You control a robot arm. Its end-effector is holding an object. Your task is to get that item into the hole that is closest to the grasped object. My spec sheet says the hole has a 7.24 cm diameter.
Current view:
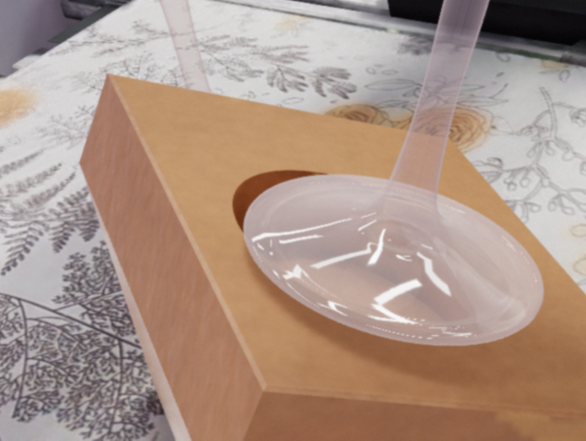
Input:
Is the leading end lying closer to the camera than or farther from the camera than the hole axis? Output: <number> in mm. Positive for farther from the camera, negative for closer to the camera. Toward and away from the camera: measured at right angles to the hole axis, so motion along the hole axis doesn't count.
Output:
-19.4

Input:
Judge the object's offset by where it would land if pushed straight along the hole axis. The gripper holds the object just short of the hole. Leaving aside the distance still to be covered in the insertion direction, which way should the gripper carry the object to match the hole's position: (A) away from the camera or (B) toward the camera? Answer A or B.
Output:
A

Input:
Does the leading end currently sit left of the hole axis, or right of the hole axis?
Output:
right

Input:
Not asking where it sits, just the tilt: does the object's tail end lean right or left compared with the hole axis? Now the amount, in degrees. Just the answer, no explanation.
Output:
7 degrees left

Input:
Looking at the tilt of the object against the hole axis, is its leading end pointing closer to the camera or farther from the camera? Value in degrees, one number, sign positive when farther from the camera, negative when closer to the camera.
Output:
5
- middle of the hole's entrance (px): (373, 246)
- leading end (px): (392, 257)
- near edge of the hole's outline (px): (345, 308)
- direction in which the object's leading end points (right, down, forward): [-0.21, 0.86, 0.47]
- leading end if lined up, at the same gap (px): (385, 218)
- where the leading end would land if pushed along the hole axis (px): (380, 286)
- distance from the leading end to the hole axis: 20.1 mm
